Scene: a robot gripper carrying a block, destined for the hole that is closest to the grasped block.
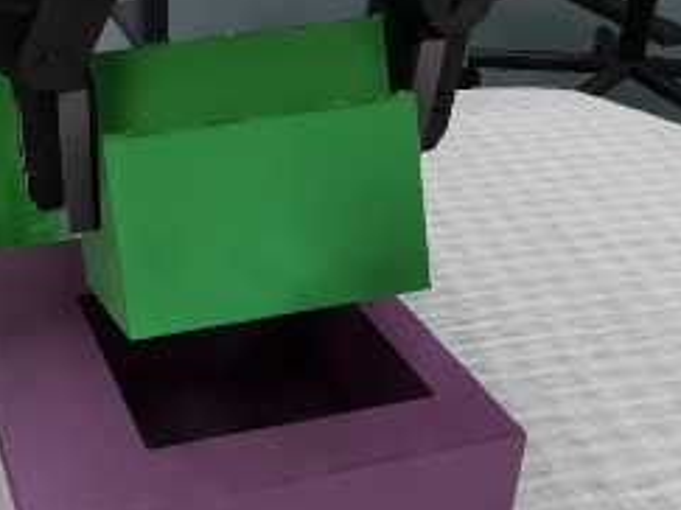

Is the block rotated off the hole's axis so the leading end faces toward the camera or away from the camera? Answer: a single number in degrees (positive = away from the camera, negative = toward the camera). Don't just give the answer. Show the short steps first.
If it were straight, the block would be seen about 59° from end-on
It's seen about 77° from end-on
Its top leans 77 - 59 = 18° away from the camera, so its leading end points toward the camera
Final answer: -18

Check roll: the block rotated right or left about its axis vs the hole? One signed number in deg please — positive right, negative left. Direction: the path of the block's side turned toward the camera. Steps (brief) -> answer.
Across its leading end, its midline runs from (105,309) to (375,264)
Matched to the hole, that would run from (107,311) to (370,262)
So it's rolled about 5° left
Final answer: -5

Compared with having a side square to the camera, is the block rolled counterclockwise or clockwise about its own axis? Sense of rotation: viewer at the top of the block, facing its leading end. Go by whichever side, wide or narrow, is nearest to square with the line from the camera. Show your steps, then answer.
Across its leading end, its midline runs from (105,309) to (375,264)
Square to the camera, that would run from (104,301) to (384,270)
So it's rolled about 14° counterclockwise
Final answer: counterclockwise

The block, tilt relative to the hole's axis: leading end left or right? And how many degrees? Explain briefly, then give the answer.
Leading end at (242,286)
50 mm back along its center line: (216,53)
If it were straight, that would be at (253,66)
The difference has a component of 38.9 px left
At about 4.98 px/mm, that's 38.9 / 4.98 = 7.8 mm
Its top leans asin(7.8 / 50) = 9° that way, so its leading end points right
Final answer: right, 9 degrees
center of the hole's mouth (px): (243,342)
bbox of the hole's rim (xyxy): [75, 258, 436, 450]
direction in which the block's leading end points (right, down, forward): [0.13, 0.98, 0.17]
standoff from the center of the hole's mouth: 14.4 mm
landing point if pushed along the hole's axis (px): (240,341)
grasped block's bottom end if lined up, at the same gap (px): (245,286)
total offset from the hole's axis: 0.6 mm
